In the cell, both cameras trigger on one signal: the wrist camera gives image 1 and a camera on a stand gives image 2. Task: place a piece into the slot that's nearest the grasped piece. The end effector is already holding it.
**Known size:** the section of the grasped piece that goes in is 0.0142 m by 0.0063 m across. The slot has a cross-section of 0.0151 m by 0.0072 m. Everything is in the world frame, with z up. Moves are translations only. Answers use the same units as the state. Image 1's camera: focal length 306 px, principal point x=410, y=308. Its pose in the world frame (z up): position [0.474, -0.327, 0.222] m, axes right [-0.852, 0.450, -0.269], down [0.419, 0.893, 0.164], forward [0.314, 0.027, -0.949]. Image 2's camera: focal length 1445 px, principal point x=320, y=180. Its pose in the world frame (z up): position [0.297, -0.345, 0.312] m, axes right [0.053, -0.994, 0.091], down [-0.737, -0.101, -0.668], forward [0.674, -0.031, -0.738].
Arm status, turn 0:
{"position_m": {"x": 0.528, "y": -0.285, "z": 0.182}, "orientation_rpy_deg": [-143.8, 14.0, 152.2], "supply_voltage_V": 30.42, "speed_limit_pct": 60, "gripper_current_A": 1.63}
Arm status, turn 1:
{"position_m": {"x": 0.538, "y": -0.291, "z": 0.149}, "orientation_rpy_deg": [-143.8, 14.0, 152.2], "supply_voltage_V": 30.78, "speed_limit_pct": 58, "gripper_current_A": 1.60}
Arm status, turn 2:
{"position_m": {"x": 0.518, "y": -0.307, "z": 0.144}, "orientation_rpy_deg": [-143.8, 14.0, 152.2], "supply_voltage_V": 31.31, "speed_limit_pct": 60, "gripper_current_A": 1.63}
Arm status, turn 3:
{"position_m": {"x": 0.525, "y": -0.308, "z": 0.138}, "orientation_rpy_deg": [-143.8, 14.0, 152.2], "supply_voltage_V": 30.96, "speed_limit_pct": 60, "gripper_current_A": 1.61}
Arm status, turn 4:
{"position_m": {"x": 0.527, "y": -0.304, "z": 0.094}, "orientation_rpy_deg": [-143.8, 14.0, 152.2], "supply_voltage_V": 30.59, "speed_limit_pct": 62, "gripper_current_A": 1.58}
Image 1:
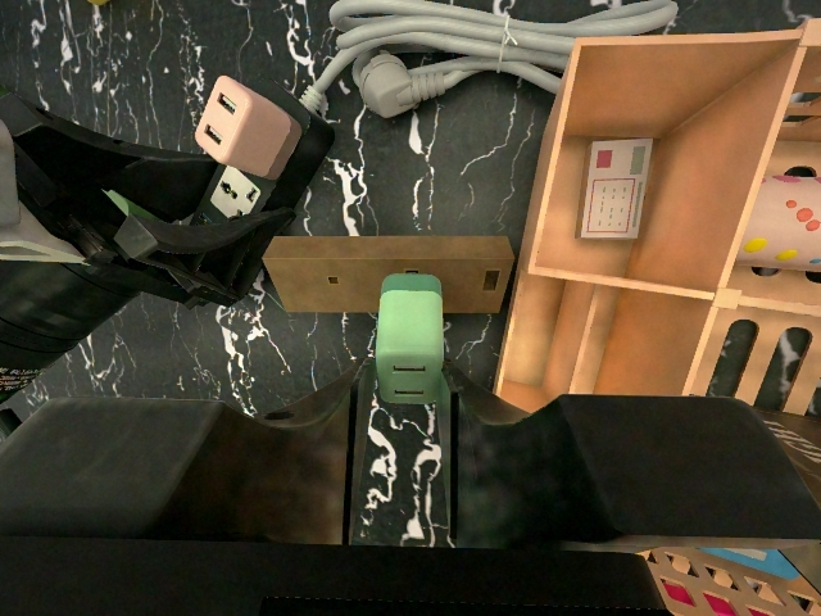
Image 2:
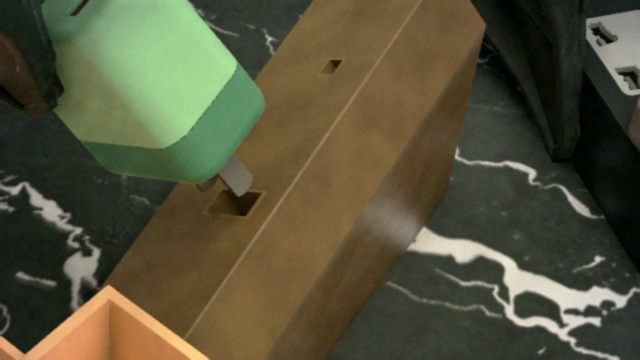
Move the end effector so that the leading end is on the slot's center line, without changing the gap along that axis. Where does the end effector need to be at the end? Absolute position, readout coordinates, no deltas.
{"x": 0.529, "y": -0.301, "z": 0.092}
